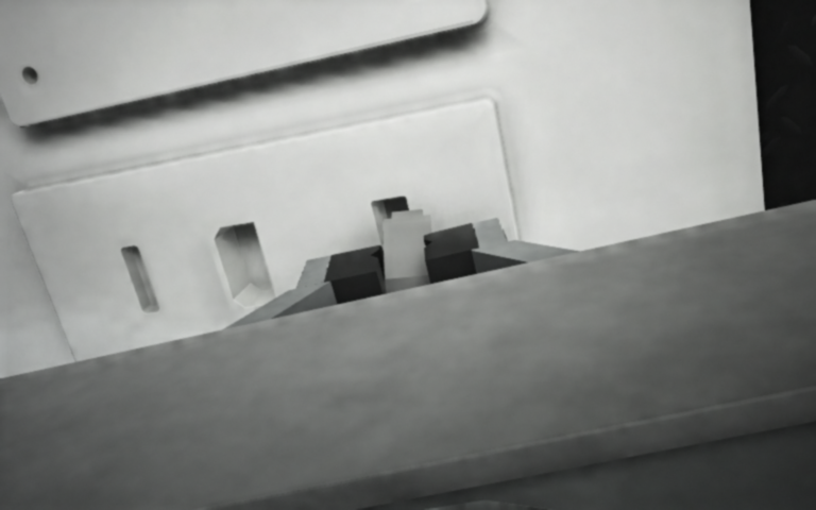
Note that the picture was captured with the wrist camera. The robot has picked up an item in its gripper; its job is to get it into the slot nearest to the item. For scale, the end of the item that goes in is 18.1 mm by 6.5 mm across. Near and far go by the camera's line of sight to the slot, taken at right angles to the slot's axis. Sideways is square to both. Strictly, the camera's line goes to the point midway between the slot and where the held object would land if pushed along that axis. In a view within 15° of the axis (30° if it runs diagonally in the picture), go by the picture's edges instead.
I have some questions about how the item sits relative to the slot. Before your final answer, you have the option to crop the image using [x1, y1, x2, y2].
[340, 180, 540, 380]
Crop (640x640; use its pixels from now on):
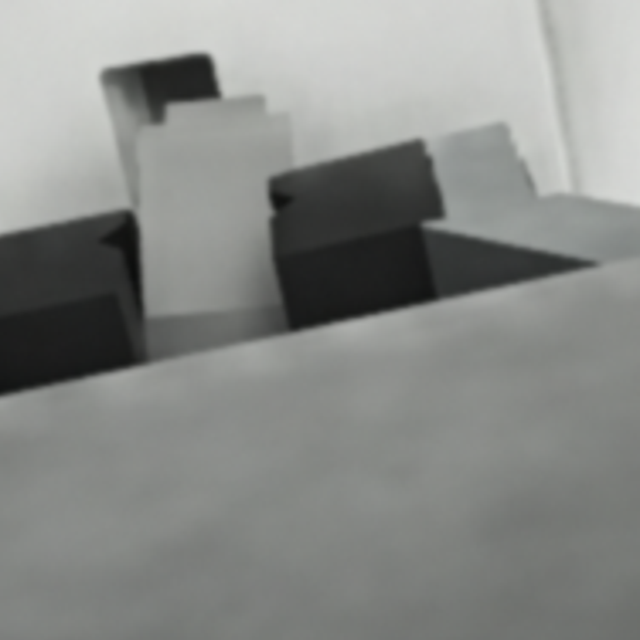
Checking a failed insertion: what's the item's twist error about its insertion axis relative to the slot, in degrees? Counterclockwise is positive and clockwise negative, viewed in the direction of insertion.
-6.9°
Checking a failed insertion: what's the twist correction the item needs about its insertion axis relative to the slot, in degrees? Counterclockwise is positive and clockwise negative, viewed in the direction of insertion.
6.9°
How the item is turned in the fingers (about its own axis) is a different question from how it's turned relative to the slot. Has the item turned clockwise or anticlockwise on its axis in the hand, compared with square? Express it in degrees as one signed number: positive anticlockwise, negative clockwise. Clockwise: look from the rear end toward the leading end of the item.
-7.7
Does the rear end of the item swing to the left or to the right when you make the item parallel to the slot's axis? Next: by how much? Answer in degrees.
10.0 degrees left
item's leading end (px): (228, 228)
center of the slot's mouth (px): (187, 206)
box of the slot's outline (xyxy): [97, 52, 275, 351]
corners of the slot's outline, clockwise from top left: (97, 71), (210, 52), (275, 337), (165, 351)
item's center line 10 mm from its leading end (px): (229, 284)
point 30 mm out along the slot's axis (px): (78, 380)
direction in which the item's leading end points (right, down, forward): [0.00, -0.35, 0.94]
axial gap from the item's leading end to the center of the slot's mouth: 3.3 mm
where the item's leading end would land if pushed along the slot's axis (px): (237, 212)
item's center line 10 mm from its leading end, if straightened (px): (198, 282)
